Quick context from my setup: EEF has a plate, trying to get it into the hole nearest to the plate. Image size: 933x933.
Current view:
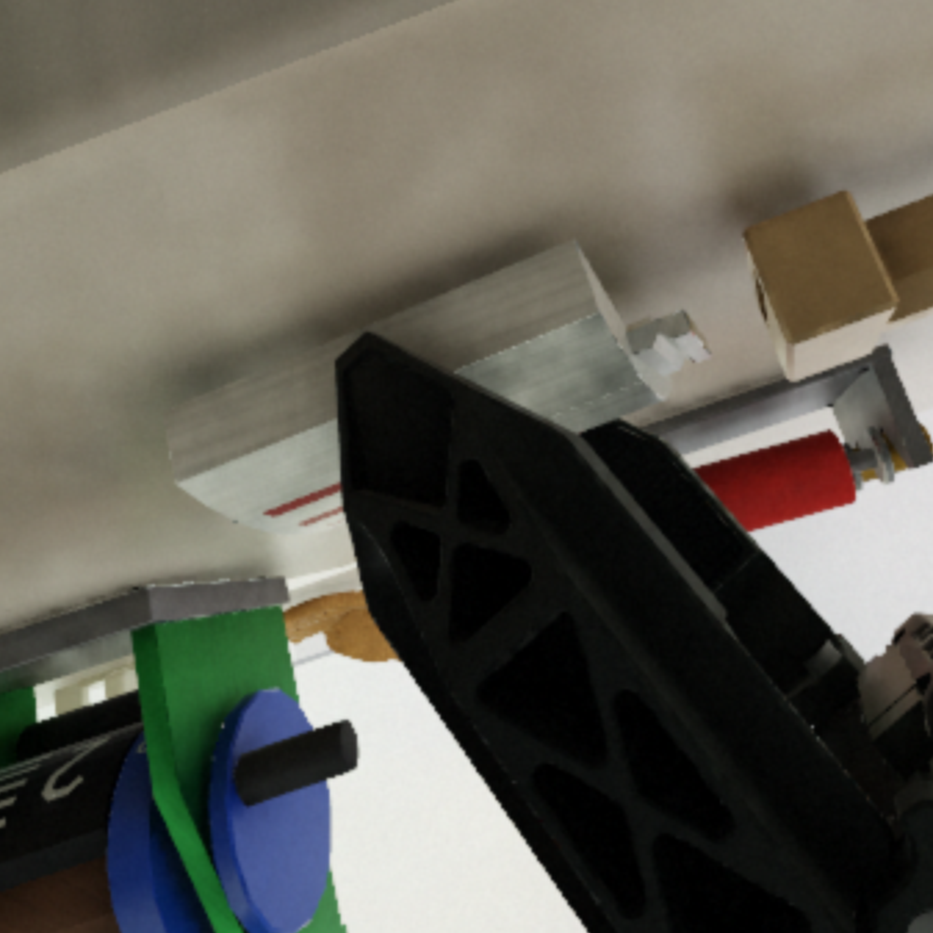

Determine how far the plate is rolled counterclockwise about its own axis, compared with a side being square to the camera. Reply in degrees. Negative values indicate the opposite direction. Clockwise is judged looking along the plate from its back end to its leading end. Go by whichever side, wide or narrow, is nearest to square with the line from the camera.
12
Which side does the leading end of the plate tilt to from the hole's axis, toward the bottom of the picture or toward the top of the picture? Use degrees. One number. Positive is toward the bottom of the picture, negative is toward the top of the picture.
-2
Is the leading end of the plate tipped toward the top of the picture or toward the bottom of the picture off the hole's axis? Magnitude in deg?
Up, 2°
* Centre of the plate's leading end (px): [699, 334]
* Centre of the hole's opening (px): [761, 299]
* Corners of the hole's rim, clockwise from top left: [752, 265], [763, 291], [768, 328], [759, 306]
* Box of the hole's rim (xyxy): [752, 265, 768, 328]
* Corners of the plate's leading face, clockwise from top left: [683, 308], [705, 337], [712, 357], [692, 331]
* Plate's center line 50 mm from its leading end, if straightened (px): [393, 446]
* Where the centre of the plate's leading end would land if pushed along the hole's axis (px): [765, 310]
